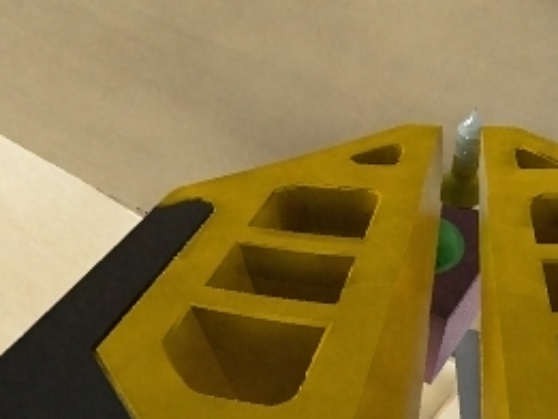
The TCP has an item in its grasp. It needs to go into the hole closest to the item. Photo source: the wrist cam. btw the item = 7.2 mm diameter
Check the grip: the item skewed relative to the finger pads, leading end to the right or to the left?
left

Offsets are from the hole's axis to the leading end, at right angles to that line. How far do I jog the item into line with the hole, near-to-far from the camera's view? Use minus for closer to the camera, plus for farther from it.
+3.0 mm

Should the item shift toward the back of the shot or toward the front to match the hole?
Toward the back

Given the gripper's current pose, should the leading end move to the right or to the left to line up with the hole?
left

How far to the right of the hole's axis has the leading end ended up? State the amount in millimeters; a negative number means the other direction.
3.8

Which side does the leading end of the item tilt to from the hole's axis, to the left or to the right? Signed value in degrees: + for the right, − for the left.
1

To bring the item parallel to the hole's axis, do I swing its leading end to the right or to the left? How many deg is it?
left, 1 degree

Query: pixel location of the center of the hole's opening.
[423, 242]

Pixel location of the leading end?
[459, 193]

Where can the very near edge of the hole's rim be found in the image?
[417, 268]

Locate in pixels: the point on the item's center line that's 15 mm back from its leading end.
[474, 115]

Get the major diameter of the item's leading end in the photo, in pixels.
52 px

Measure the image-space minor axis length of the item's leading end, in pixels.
37 px

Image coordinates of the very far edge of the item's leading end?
[463, 175]

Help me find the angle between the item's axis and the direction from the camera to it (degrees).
43 degrees

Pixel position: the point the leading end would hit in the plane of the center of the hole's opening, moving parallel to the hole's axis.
[445, 261]
